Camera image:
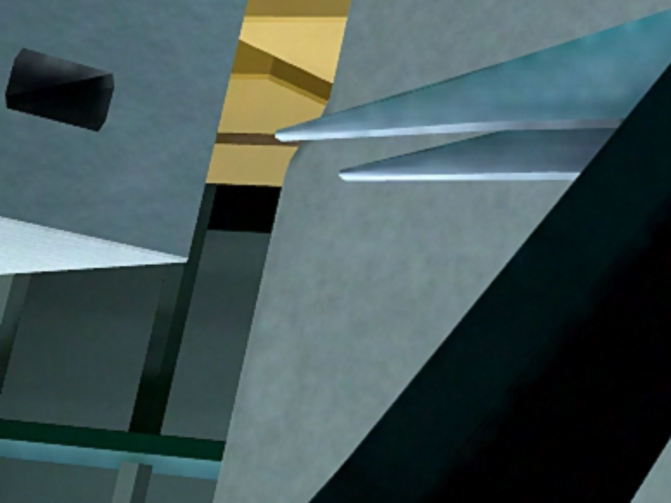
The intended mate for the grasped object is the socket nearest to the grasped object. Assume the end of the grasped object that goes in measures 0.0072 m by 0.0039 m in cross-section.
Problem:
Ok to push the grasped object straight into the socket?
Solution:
Not yet. Turn the grasped object 16 degrees counterclockwise, as seen from its tail end. Move the grasped object 7.4 mm up in the image. Then slide it straight in.
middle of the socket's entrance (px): (60, 90)
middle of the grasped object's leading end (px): (312, 155)
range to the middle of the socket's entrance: 16.3 cm
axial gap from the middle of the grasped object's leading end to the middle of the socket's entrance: 34.1 mm
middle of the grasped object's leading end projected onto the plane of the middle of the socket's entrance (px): (74, 186)
